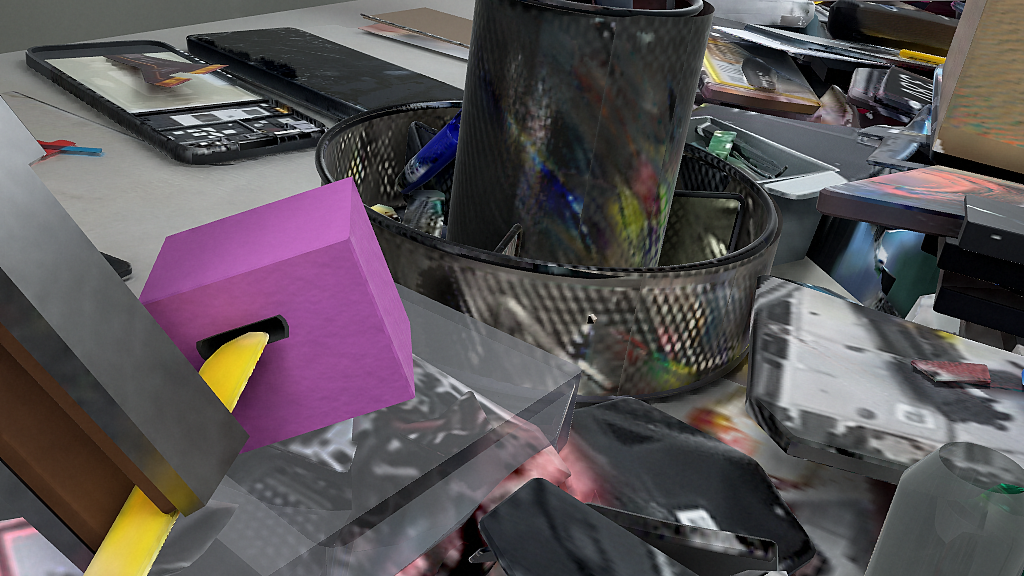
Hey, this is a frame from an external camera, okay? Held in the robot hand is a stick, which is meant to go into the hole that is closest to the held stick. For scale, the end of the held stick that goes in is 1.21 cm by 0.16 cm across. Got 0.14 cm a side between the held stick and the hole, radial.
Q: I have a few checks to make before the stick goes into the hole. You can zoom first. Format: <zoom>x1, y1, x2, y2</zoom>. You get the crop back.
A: <zoom>170, 270, 350, 450</zoom>
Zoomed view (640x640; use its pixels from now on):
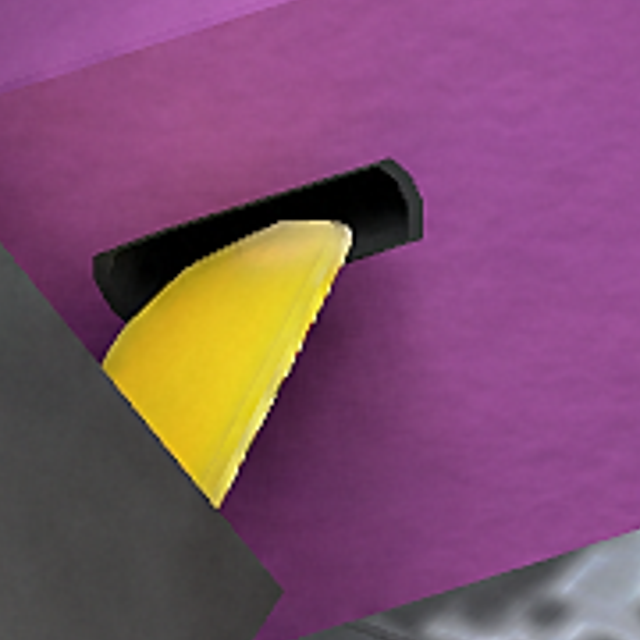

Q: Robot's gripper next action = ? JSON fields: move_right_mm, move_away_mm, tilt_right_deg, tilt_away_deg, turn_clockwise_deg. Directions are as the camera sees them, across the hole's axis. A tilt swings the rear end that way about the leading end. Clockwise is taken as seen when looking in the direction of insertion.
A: {"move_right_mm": -0.3, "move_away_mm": 0.5, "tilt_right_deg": 10, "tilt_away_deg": -7, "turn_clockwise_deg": 8}

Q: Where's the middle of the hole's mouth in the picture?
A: [261, 244]

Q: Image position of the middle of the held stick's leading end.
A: [269, 234]

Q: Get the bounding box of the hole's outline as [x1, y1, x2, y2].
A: [109, 168, 408, 321]

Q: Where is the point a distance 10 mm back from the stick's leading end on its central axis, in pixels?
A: [205, 350]

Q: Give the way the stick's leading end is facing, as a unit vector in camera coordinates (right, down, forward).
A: [0.07, -0.50, 0.86]

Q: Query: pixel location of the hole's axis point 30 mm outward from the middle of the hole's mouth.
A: [181, 596]

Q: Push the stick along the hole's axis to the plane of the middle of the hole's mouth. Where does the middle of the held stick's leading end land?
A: [268, 236]
